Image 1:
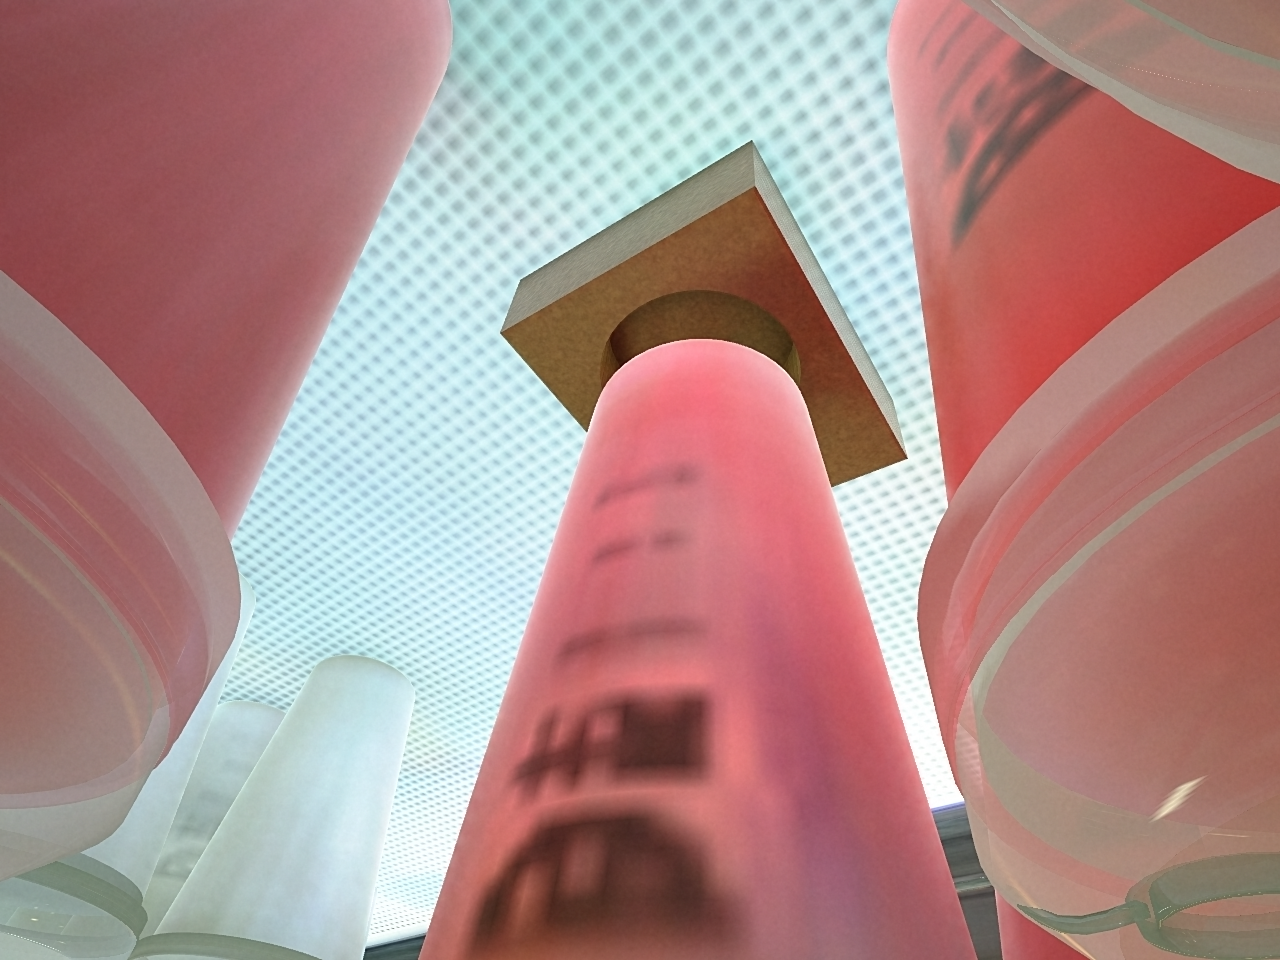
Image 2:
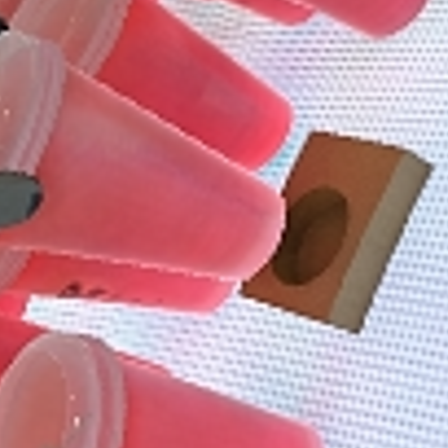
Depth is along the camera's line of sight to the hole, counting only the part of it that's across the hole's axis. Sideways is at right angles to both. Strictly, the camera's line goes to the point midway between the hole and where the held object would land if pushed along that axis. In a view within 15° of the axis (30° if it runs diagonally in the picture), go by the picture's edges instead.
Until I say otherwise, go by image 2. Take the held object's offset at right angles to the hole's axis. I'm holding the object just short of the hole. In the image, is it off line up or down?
down
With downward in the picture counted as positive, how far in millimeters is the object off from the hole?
+10.3 mm
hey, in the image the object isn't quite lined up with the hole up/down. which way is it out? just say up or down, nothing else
down
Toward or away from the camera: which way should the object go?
Toward the camera
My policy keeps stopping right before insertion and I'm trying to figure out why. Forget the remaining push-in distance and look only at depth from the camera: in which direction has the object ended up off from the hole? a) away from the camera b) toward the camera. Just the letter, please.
a
